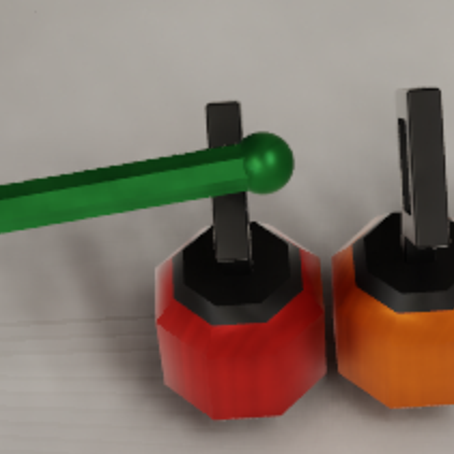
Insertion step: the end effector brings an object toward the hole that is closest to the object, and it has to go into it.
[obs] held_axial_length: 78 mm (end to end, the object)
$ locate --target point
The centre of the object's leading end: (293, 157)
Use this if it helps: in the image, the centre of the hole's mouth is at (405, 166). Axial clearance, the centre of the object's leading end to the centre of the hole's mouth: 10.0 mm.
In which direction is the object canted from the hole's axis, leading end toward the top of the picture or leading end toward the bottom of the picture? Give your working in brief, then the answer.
Leading end at (293, 157)
20 mm back along its center line: (60, 198)
If it were straight, that would be at (58, 174)
The difference has a component of 24.6 px toward the bottom of the picture
At about 11.83 px/mm, that's 24.6 / 11.83 = 2.1 mm
Its rear end leans asin(2.1 / 20) = 6° that way, so its leading end points toward the top of the picture
Answer: up
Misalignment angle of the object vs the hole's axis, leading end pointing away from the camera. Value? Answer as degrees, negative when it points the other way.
5
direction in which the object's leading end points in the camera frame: [0.98, -0.17, 0.07]
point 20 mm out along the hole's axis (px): (181, 181)
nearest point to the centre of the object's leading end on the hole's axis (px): (293, 173)
